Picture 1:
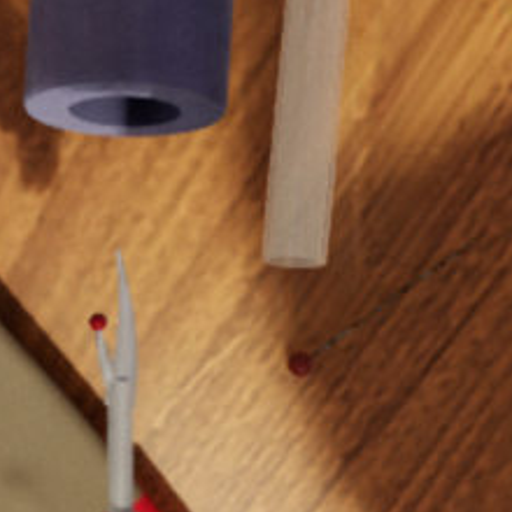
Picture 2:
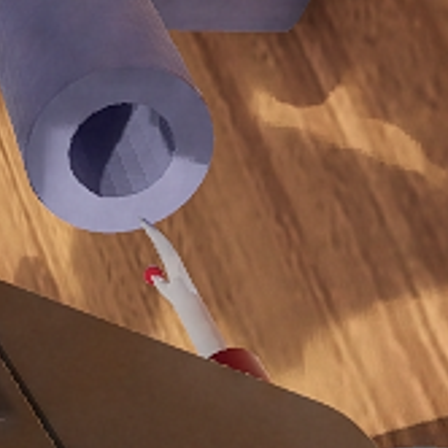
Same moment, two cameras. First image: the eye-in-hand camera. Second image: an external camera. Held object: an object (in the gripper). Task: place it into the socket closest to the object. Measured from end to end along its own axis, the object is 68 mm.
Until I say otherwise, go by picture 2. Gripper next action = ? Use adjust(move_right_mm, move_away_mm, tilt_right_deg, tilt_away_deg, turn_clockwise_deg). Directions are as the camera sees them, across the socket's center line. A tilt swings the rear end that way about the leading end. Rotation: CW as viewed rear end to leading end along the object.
adjust(0.6, 0.9, -3, 3, 0)
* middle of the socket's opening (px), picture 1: [123, 112]
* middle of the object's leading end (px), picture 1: [119, 249]
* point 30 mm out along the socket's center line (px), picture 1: [106, 398]
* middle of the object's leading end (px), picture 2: [142, 217]
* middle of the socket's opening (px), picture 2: [121, 151]
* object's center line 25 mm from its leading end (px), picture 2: [216, 352]
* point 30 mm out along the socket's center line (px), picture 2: [188, 311]
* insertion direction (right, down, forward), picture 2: [-0.20, -0.50, 0.85]
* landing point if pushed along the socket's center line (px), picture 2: [113, 147]
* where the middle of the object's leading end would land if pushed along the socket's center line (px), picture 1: [128, 109]
